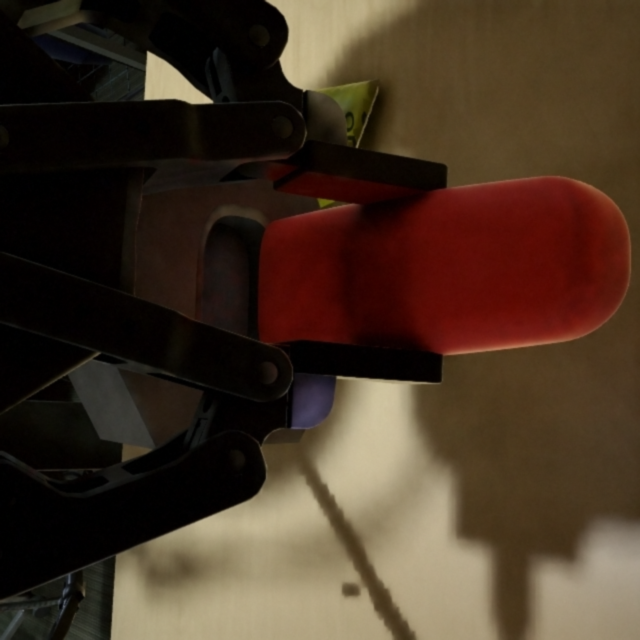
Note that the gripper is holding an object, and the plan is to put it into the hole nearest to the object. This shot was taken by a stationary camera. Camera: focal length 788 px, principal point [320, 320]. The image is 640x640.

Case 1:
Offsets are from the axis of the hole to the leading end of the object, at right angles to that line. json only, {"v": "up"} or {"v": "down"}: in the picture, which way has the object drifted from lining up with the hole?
{"v": "up"}

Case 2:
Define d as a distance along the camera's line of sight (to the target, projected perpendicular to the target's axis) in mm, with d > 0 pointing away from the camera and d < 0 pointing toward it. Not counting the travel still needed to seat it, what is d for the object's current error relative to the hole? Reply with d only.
15.0

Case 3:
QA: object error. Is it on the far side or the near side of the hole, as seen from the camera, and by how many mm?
Far side, 15.0 mm
